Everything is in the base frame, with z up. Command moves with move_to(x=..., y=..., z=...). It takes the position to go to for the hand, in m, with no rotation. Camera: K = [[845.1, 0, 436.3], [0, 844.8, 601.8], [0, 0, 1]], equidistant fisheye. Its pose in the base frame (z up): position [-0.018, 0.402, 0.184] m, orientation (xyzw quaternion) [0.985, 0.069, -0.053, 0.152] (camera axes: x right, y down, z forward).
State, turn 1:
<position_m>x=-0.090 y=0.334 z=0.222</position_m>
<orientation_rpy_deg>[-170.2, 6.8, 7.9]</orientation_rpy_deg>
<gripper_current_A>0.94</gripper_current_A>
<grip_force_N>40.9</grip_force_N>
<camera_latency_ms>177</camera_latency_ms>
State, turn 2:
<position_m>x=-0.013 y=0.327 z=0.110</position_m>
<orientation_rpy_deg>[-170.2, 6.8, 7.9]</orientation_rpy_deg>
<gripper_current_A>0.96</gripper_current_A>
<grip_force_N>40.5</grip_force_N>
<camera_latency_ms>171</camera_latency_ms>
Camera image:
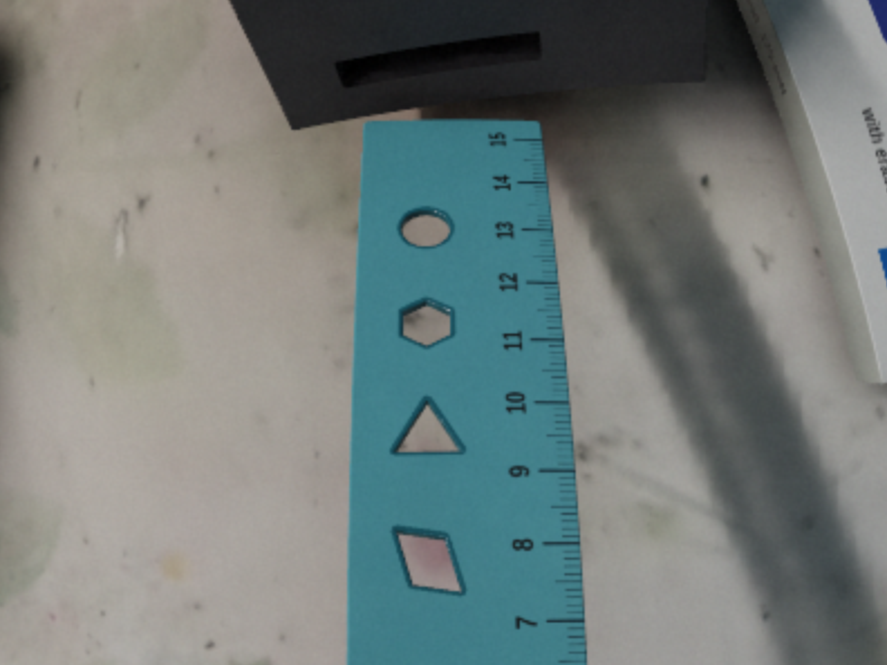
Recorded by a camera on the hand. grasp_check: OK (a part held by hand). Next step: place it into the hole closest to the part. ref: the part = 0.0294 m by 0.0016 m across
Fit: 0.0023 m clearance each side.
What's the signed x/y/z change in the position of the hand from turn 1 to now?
x=0.077 y=-0.007 z=-0.112

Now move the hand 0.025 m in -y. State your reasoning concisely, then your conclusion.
Now at x=-0.013 y=0.327 z=0.110
Move by x=0.000 y=-0.025 z=0.000
x: -0.013 + 0.000 = -0.013
y: 0.327 - 0.025 = 0.302
z: 0.110 + 0.000 = 0.110
So: move_to(x=-0.013, y=0.302, z=0.110)

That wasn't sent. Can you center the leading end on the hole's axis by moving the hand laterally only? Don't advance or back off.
move_to(x=-0.015, y=0.331, z=0.117)
